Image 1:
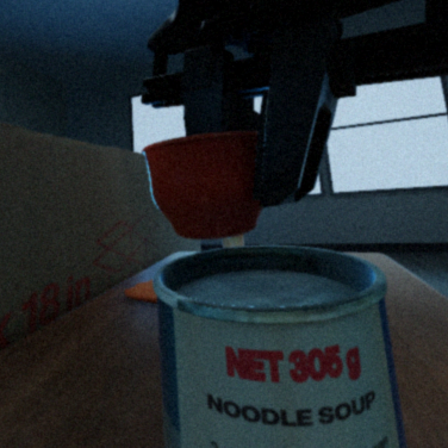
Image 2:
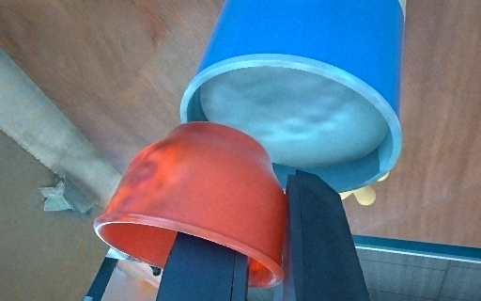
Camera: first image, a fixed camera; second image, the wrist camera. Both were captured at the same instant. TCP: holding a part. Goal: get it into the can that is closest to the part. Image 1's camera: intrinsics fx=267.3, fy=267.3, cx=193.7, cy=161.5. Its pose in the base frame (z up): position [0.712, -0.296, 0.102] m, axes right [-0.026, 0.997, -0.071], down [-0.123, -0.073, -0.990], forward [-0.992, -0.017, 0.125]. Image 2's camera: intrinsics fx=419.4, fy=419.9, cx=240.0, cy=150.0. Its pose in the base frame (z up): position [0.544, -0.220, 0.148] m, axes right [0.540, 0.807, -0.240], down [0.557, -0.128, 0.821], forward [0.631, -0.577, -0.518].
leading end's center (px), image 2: (221, 147)
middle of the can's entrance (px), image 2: (284, 141)
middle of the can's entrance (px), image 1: (258, 265)
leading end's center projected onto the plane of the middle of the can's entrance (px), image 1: (218, 258)
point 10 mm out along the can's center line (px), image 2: (278, 170)
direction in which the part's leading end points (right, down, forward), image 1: [0.10, 0.99, -0.08]
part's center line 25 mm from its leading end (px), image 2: (195, 232)

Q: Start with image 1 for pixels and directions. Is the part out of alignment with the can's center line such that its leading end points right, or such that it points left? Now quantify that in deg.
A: right, 1 deg
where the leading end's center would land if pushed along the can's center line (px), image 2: (229, 121)
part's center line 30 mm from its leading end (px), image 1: (207, 149)
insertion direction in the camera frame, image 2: [0.24, -0.82, 0.52]
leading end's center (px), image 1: (216, 232)
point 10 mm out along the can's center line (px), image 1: (255, 232)

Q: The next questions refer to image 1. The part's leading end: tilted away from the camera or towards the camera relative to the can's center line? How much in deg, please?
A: away, 3 deg

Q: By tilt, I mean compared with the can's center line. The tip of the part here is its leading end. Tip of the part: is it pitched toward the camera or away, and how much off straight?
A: Away, 3°

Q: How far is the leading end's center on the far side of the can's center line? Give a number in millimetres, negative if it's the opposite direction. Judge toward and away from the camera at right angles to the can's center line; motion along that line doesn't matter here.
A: 11

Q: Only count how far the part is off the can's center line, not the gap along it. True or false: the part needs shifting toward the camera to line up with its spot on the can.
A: True
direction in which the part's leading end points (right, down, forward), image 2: [0.24, -0.85, 0.47]
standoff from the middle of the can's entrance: 9 mm
